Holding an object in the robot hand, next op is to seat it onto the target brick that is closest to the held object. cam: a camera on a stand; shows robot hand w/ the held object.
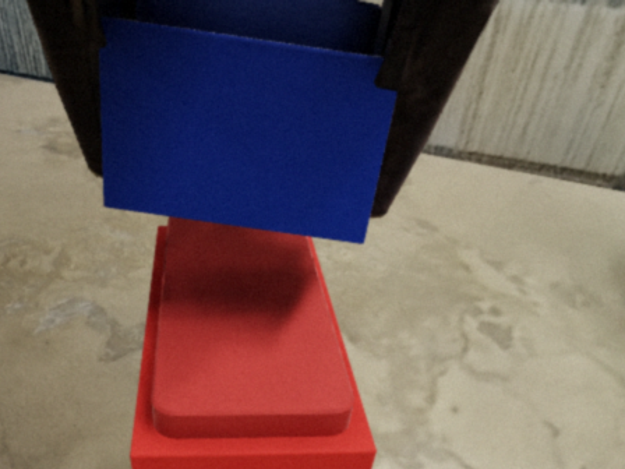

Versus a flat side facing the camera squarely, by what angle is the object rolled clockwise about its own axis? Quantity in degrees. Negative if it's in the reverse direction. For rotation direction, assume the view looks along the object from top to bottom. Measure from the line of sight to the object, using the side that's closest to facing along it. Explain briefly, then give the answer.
Across its bottom, its midline runs from [136, 180] to [355, 211]
Square to the camera, that would run from [135, 182] to [354, 209]
So it's rolled about 4° clockwise
Final answer: 4
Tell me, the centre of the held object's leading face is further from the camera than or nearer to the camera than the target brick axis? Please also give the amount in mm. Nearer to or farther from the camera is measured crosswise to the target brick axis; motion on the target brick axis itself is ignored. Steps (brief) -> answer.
Bottom at [246, 196], target brick at [243, 288]
Gap along the axis ≈ 15.5 mm
Pushed straight on, it lands at [242, 289]
Its miss has a component of 0.8 px nearer to the camera
Scale that way ≈ 3.25 px/mm
Offset = 0.8 / 3.25 = 0.2 mm
Final answer: nearer, 0.2 mm
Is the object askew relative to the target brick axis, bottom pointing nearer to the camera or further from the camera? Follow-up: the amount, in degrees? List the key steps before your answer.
If it were straight, the object would be seen about 67° from end-on
It's seen about 77° from end-on
Its top leans 77 - 67 = 10° further from the camera, so its bottom points nearer to the camera
Final answer: nearer, 10°
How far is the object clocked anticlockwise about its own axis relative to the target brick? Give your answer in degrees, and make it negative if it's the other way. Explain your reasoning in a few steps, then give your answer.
Across its bottom, its midline runs from [136, 180] to [355, 211]
Matched to the target brick, that would run from [133, 184] to [352, 207]
So it's rolled about 9° clockwise
Final answer: -9
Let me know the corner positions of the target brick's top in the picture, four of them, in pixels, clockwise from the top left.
[168, 209], [301, 212], [360, 411], [147, 414]
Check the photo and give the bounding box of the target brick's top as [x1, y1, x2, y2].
[147, 209, 360, 414]
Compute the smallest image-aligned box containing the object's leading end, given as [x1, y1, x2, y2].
[102, 160, 364, 245]
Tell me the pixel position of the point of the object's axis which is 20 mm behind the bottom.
[262, 32]
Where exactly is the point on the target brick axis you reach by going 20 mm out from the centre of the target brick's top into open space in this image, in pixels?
[248, 164]
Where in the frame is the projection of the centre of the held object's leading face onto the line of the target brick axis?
[247, 195]
